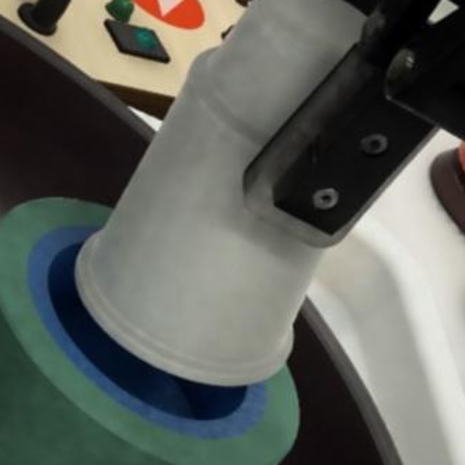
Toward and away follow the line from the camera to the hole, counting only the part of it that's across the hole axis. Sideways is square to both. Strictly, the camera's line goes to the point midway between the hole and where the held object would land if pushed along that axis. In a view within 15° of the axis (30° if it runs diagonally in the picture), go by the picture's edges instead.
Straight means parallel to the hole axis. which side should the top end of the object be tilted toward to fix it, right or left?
right
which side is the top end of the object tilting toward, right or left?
left
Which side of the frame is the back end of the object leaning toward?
Left
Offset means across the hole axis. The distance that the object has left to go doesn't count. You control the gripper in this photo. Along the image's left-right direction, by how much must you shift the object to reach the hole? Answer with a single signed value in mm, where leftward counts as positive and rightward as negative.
+2 mm
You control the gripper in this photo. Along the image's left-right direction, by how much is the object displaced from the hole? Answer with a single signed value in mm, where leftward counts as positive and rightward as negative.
-2 mm
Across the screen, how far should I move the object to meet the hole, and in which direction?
2 mm to the left
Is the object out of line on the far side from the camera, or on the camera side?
On the far side from the camera, 2 mm.
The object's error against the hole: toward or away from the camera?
Away
